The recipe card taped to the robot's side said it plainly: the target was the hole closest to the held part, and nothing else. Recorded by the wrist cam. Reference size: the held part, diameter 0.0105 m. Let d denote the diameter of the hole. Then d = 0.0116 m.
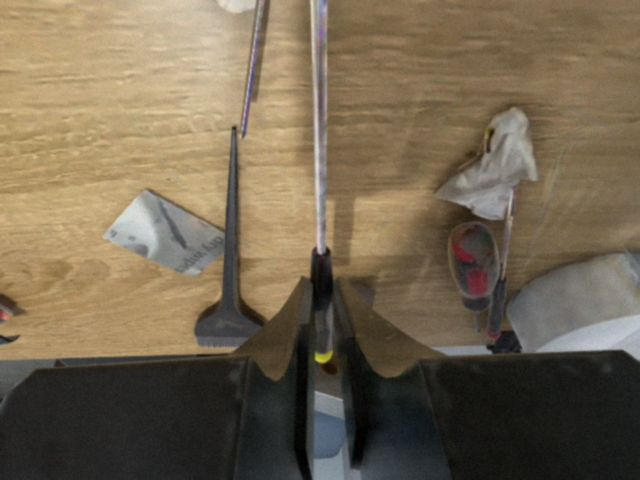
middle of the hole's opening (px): [331, 363]
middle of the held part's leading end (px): [322, 354]
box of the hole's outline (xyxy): [320, 353, 342, 374]
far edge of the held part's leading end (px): [325, 345]
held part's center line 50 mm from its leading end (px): [321, 305]
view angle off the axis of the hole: 23°
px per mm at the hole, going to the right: 1.9
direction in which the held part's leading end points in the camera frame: [0.01, 0.64, 0.77]
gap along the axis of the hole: 8 mm
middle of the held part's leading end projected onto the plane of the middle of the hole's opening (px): [320, 360]
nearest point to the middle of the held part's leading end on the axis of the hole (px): [333, 357]
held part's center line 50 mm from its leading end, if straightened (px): [337, 305]
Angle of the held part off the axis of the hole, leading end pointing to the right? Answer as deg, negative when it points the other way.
+7
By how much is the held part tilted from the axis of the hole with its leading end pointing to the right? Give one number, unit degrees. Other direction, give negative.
+7
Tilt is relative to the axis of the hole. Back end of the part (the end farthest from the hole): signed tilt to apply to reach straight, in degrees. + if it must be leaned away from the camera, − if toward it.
3°
